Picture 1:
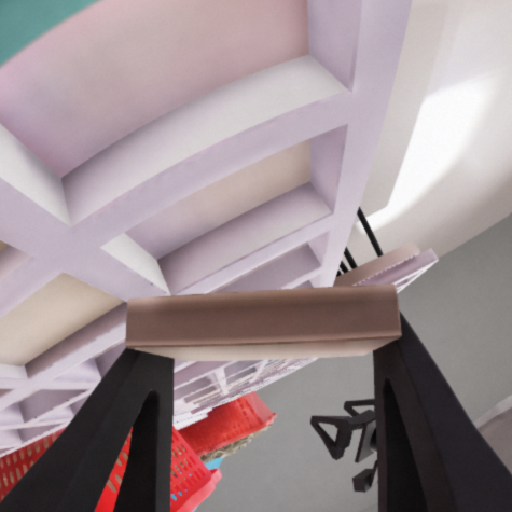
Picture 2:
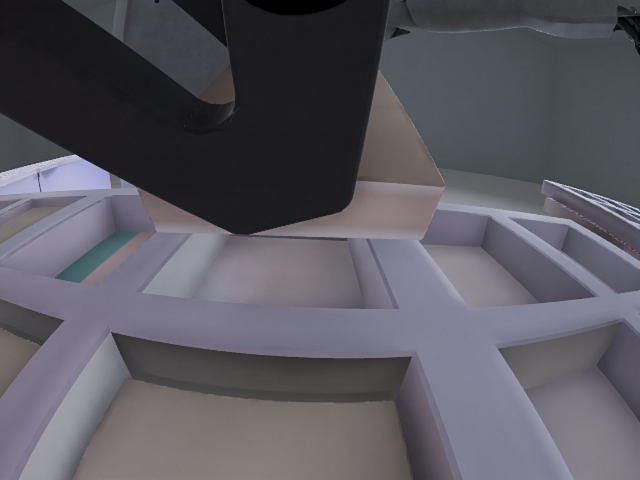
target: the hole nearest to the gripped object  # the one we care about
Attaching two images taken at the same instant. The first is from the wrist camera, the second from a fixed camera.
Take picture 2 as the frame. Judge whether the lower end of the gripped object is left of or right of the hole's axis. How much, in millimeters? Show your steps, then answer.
Leading end at (296, 138), hole at (279, 231)
Gap along the axis ≈ 21.8 mm
Pushed straight in, it lands at (293, 240)
Its miss has a component of 14.2 px right
Scale that way ≈ 4.42 px/mm
Offset = 14.2 / 4.42 = 3.2 mm
So: 3.2 mm right
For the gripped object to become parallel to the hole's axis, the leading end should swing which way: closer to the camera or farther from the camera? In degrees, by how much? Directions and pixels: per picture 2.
25° closer
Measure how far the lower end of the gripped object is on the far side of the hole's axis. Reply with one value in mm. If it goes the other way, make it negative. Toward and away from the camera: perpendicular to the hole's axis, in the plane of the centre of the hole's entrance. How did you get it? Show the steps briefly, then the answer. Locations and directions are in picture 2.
Picture 2: leading end at (296, 138), hole at (279, 231)
Picture 1: leading end at (266, 311), hole at (240, 223)
Let g be the gap along the axis, d the offset away from picture 2's camera, and s the offset to the right in picture 2
s ≈ 3.2 mm
In picture 2 it looks 18.5 mm out along the axis: 0.93 g + 0.38 d - 0.01 s = 18.5
In picture 1 it looks -4.6 mm across the axis (right is positive): 1.0 d + 0.02 s = -4.6
Solving: g = 21.8 mm, d = -4.7 mm
So: -4.7
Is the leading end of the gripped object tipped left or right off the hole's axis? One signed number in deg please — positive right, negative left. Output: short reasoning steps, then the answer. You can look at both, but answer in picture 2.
Leading end at (296, 138)
10 mm back along its center line: (296, 90)
If it were straight, that would be at (299, 88)
The difference has a component of 2.6 px left
At about 5.39 px/mm, that's 2.6 / 5.39 = 0.5 mm
Its rear end leans asin(0.5 / 10) = 3° that way, so its leading end points right
So: 3
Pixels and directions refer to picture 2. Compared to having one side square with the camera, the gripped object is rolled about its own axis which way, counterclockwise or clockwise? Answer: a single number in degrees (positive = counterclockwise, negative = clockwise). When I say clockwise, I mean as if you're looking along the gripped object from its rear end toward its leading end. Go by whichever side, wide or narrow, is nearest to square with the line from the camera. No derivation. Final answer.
-4
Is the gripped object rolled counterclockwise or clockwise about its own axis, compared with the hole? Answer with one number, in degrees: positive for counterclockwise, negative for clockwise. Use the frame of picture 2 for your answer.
0
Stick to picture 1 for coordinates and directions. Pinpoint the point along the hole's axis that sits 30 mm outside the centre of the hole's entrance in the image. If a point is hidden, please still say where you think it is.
(298, 331)
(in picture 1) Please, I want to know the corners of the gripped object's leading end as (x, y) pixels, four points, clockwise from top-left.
(126, 298), (396, 283), (362, 320), (187, 328)
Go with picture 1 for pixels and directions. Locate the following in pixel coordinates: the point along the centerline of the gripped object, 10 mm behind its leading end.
(267, 354)
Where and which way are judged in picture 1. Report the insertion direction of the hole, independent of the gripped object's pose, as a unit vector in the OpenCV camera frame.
[-0.44, -0.86, 0.25]
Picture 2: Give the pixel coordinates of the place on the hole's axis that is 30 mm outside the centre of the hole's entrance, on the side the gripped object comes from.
(282, 98)
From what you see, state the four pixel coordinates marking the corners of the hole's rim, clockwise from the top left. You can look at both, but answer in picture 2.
(227, 197), (351, 202), (397, 308), (138, 292)
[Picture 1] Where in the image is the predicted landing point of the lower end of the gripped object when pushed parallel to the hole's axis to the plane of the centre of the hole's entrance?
(227, 237)
